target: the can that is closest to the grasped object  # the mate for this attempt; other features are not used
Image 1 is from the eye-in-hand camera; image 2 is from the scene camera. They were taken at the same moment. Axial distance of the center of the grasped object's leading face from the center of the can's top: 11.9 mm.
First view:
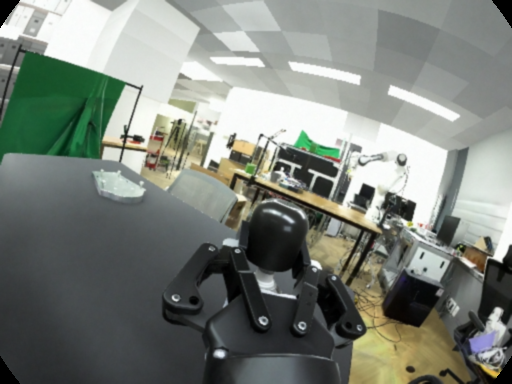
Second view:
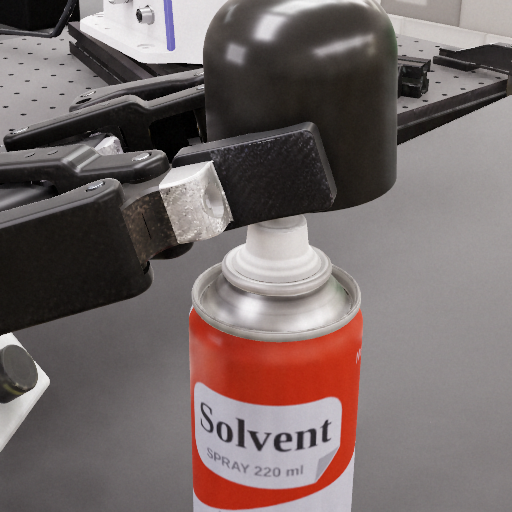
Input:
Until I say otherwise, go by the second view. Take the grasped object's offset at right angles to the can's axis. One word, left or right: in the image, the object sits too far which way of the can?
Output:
right
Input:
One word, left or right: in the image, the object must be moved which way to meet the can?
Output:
left
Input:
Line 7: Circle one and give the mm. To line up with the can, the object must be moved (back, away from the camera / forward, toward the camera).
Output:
Forward, toward the camera, 2.4 mm
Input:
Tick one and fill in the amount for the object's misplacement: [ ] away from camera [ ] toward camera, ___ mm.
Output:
Away from camera, 2.4 mm
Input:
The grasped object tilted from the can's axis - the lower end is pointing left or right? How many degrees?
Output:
3° right
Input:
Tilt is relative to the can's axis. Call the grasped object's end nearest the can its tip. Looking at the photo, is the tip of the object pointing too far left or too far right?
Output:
It's pointing too far right.
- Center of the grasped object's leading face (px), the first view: (266, 254)
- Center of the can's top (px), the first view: (266, 269)
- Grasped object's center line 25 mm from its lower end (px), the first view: (276, 232)
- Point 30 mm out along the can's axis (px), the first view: (278, 242)
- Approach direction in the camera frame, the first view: [-0.32, 0.93, 0.17]
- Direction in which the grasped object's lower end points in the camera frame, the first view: [-0.32, 0.92, 0.22]
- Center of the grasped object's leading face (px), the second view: (302, 176)
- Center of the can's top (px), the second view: (277, 218)
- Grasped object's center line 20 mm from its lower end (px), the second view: (301, 108)
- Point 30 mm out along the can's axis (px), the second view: (279, 117)
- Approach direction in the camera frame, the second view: [-0.01, 0.89, 0.45]
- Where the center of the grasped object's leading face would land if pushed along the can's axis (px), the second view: (301, 215)
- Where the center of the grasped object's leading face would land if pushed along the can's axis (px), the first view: (262, 265)
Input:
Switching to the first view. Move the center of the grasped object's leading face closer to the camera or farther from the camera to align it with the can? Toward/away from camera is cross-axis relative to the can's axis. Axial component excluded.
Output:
Closer
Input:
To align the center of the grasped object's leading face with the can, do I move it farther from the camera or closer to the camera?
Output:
Closer
